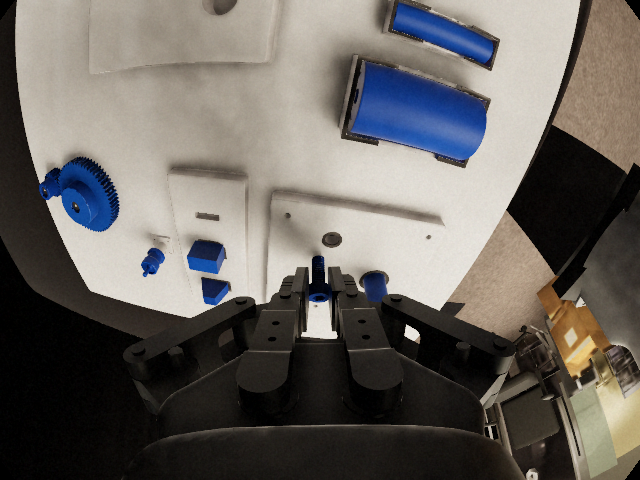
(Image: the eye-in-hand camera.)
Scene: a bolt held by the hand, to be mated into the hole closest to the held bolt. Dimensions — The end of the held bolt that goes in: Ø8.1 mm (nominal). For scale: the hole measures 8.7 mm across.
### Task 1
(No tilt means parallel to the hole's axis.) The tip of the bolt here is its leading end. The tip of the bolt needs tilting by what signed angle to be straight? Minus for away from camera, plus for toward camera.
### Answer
-11.6°
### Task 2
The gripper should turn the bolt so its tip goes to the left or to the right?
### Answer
So the tip goes to the right.
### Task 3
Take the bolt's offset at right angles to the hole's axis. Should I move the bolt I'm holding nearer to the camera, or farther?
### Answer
I should move it nearer.
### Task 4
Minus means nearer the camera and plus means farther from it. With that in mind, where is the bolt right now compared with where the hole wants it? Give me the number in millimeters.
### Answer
+12.7 mm
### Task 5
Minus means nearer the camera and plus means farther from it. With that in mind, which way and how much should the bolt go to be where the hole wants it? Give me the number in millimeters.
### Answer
-12.7 mm
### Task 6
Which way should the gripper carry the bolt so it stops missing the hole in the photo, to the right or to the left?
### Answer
It should carry it to the right.
